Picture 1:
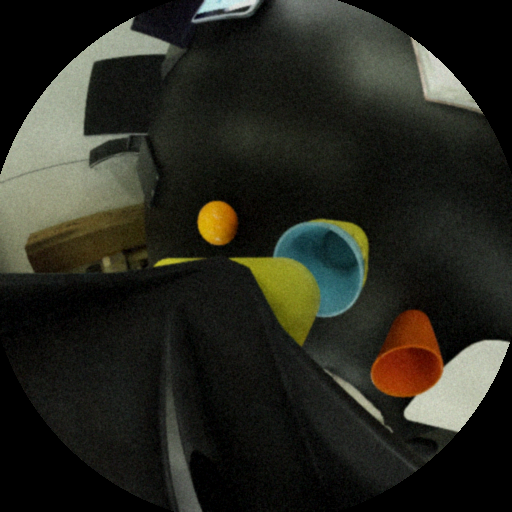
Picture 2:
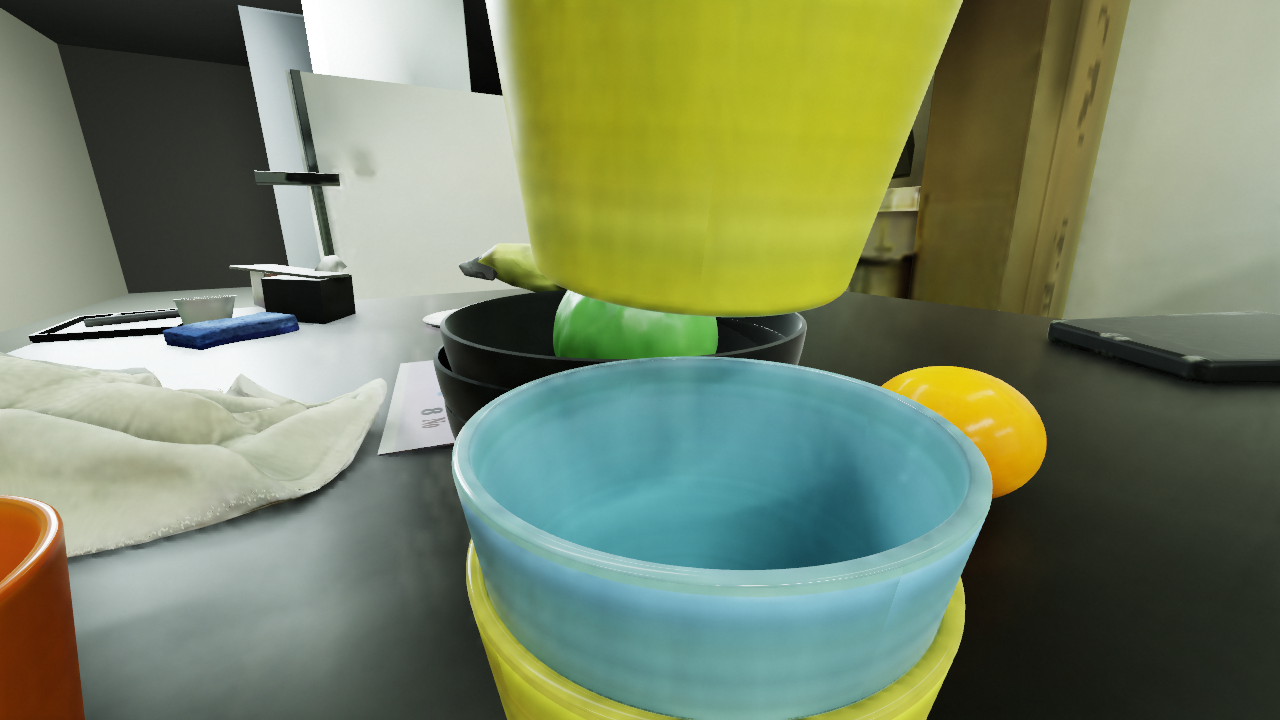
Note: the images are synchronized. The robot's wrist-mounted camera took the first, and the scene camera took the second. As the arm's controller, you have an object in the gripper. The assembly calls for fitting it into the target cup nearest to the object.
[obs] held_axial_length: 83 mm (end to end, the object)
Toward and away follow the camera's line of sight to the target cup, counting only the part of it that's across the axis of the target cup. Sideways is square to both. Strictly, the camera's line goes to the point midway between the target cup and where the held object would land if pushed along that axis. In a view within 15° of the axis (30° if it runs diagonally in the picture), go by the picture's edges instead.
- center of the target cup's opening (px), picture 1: (313, 273)
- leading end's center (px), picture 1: (285, 294)
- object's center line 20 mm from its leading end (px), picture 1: (270, 304)
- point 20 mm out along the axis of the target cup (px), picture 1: (300, 283)
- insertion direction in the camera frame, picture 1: [0.67, -0.27, 0.70]
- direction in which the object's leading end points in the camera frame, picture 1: [0.60, -0.14, 0.79]
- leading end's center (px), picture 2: (687, 269)
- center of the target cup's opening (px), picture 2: (703, 418)
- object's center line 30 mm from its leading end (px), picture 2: (705, 82)
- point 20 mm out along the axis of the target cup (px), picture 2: (706, 297)
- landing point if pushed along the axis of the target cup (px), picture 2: (685, 388)
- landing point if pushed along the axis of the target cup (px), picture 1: (300, 282)
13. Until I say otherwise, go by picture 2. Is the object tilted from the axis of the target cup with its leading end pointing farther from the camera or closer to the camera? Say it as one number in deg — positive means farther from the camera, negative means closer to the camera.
9
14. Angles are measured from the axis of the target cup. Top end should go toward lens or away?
away
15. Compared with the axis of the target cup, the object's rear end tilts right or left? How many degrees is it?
right, 5 degrees
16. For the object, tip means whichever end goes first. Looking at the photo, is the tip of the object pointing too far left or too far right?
It's pointing too far left.
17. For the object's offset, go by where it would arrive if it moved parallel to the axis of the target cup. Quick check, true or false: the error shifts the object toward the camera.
False
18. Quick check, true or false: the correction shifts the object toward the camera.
True
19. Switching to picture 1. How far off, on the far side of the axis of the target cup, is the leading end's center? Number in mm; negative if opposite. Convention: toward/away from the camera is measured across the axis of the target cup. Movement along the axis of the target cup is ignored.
16
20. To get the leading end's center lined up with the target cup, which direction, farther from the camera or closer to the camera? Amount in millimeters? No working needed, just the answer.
closer, 16 mm
